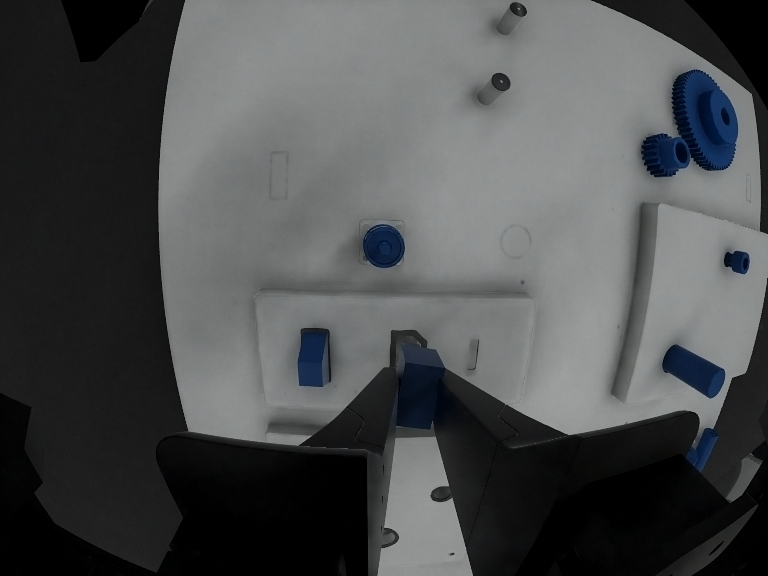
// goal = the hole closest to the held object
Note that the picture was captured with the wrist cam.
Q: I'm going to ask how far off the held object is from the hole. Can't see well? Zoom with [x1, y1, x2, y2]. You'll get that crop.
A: [310, 270, 460, 420]
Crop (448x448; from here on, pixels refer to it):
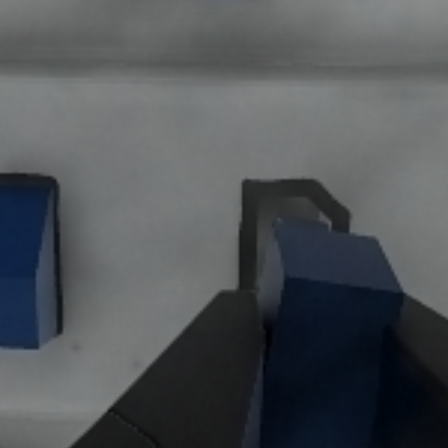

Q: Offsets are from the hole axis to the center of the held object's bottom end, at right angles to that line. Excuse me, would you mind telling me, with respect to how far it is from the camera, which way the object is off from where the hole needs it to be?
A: Too near the camera

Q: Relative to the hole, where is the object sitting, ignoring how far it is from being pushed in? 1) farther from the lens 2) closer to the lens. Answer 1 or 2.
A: 2

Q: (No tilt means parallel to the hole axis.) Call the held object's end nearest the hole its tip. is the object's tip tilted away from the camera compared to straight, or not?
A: yes

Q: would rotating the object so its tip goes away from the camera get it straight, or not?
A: no
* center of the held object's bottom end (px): [298, 283]
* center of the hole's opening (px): [292, 260]
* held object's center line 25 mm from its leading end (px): [321, 374]
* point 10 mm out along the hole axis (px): [300, 291]
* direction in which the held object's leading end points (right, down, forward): [-0.02, -0.15, 0.99]
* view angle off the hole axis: 24°
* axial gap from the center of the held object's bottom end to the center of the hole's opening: 13.3 mm
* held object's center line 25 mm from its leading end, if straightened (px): [324, 385]
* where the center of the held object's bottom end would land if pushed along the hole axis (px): [287, 243]
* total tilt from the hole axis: 3°
